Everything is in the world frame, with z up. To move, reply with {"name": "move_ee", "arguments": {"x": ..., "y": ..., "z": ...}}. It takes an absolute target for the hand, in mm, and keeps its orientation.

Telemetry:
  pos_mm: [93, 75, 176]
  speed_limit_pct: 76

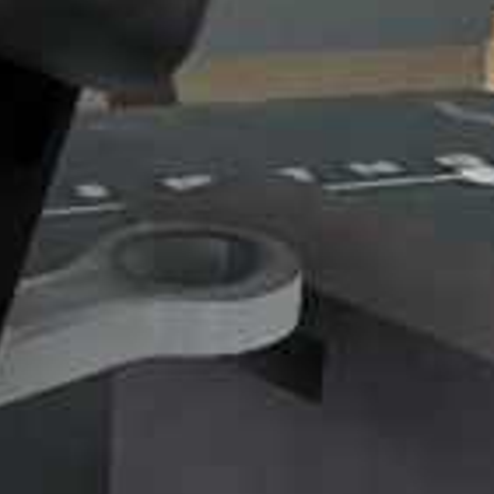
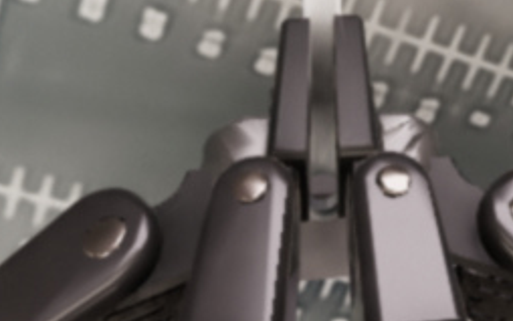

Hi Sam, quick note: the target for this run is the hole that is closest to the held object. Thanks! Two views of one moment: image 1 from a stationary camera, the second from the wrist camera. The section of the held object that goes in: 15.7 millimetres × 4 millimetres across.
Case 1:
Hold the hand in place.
{"name": "move_ee", "arguments": {"x": 93, "y": 75, "z": 176}}
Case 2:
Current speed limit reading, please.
76%
